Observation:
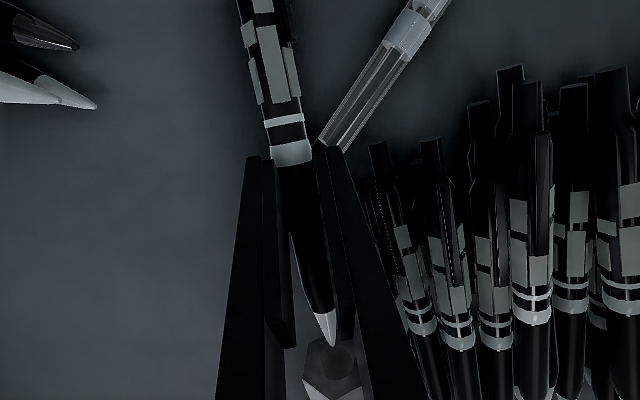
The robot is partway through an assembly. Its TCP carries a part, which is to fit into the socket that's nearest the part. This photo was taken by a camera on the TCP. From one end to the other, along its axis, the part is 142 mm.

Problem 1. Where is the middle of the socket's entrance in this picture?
[335, 361]

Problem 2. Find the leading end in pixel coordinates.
[332, 345]

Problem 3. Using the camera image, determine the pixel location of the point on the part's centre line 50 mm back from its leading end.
[301, 202]

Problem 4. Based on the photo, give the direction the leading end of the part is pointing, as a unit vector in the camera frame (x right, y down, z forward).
[0.19, 0.95, 0.23]

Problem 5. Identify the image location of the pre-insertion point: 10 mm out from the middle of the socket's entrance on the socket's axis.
[331, 344]

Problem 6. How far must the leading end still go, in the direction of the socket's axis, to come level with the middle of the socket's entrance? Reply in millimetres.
1.9 mm

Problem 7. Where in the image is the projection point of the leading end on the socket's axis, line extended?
[335, 358]

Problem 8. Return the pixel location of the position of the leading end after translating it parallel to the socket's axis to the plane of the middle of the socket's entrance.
[333, 348]

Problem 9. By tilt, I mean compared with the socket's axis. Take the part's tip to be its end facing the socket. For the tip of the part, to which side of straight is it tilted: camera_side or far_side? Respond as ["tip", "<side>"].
["tip", "camera_side"]

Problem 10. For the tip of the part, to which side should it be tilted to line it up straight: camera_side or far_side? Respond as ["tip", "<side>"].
["tip", "far_side"]

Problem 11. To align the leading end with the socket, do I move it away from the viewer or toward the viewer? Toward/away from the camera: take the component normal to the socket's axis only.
Toward

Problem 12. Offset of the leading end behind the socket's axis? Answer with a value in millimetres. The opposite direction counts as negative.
4.6
